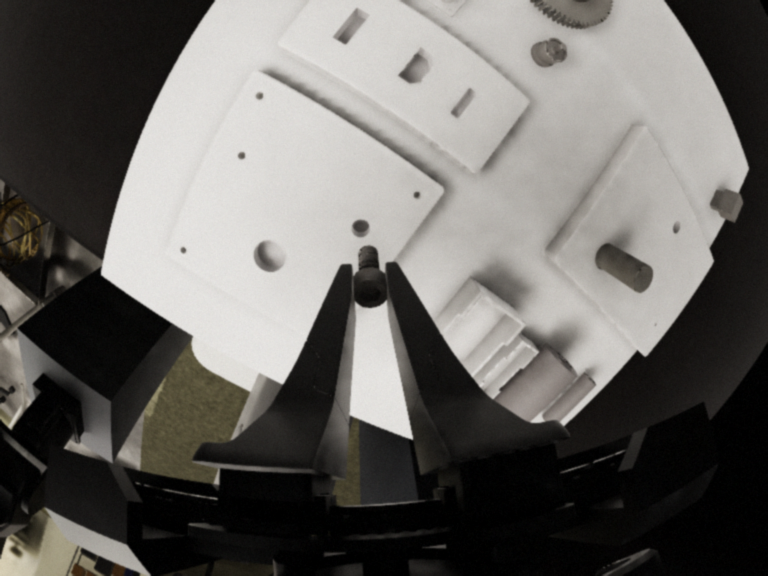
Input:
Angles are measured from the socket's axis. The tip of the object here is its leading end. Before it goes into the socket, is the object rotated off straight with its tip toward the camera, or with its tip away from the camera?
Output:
It's rotated with its tip toward the camera.
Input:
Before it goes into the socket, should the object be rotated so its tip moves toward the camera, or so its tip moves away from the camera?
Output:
It should be rotated so its tip moves away from the camera.
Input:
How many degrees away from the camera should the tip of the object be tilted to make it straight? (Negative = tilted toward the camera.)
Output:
12°
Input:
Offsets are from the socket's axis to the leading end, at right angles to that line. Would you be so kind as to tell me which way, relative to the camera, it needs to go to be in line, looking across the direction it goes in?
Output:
Toward the camera
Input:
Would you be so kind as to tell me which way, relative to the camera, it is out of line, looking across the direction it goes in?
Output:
Away from the camera
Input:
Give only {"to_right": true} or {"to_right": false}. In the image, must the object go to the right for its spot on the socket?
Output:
{"to_right": false}
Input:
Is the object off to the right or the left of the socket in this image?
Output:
The right
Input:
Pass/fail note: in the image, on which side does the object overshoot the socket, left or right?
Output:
Right
